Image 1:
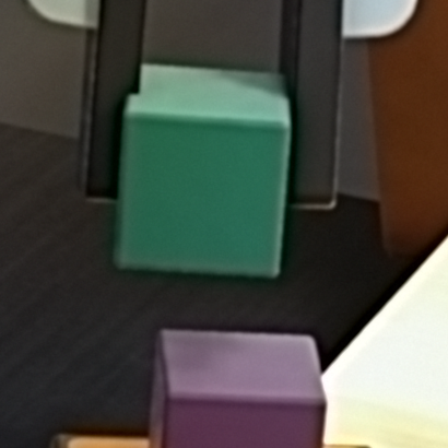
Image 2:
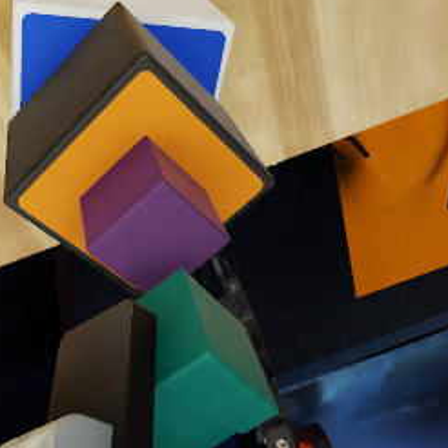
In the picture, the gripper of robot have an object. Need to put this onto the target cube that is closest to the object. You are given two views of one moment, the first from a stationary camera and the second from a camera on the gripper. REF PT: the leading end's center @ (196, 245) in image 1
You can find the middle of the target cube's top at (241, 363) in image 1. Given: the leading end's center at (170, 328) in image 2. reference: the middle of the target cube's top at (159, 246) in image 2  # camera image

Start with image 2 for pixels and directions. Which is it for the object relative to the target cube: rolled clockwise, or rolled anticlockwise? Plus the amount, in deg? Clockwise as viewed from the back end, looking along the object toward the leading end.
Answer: 4° clockwise

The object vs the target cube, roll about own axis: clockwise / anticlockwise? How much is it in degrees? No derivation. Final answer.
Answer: 4° clockwise

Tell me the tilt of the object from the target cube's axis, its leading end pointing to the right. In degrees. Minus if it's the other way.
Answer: 1

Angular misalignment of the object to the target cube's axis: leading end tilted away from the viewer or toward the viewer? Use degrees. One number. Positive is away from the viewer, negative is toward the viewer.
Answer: -1

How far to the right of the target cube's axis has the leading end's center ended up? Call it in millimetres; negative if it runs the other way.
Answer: -3.2

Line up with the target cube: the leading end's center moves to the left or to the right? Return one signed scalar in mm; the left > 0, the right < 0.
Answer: -3.2

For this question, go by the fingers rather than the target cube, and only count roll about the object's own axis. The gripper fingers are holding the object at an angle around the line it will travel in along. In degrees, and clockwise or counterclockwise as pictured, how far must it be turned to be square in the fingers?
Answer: 5 degrees, counterclockwise

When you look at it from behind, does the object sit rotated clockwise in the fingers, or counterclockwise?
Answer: clockwise

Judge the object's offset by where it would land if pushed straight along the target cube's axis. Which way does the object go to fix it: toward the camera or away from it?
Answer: Toward the camera, 10.8 mm.
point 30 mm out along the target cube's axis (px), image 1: (257, 184)
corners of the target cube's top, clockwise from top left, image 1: (156, 327), (314, 334), (330, 401), (164, 394)
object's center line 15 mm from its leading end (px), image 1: (203, 154)
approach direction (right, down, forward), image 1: [-0.09, 0.94, 0.34]
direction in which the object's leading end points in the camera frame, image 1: [-0.08, 0.94, 0.32]
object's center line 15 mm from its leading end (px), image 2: (183, 378)
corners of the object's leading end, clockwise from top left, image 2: (91, 329), (181, 265), (245, 326), (160, 381)
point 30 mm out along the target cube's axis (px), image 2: (187, 332)
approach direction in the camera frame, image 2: [-0.14, -0.58, 0.80]
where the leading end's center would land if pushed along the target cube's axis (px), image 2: (157, 283)
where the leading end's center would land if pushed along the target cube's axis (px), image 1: (188, 340)

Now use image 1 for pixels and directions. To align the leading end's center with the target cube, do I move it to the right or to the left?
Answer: right

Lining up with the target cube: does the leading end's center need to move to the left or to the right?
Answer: right
